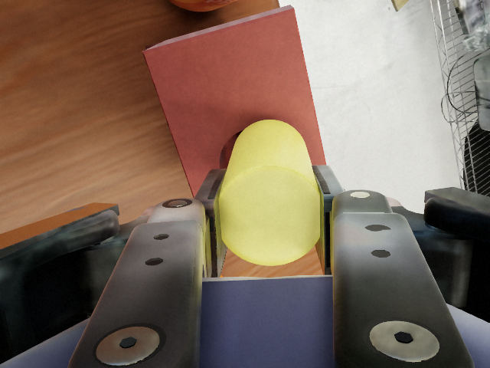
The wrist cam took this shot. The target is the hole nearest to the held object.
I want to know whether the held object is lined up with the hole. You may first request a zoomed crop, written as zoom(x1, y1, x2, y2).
zoom(210, 40, 420, 250)
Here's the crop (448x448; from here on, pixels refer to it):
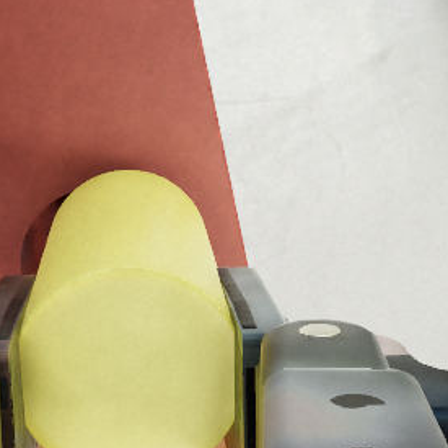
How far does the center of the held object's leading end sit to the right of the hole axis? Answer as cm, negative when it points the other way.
0.5
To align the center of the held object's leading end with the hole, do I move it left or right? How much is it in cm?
left, 0.5 cm
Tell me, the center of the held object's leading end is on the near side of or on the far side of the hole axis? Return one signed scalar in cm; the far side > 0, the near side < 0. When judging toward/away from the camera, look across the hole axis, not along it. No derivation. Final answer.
-0.5
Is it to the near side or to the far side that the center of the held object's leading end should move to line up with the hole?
far side
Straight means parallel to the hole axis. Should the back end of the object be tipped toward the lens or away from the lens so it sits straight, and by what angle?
Away from the lens, 5°
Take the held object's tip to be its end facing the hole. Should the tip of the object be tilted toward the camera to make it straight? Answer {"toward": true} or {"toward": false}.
{"toward": true}
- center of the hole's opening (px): (100, 265)
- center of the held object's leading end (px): (127, 248)
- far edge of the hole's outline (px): (96, 337)
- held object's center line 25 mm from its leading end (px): (127, 291)
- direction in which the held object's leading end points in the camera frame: [0.06, -0.34, 0.94]
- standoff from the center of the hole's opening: 0.4 cm
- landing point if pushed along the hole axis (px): (127, 240)
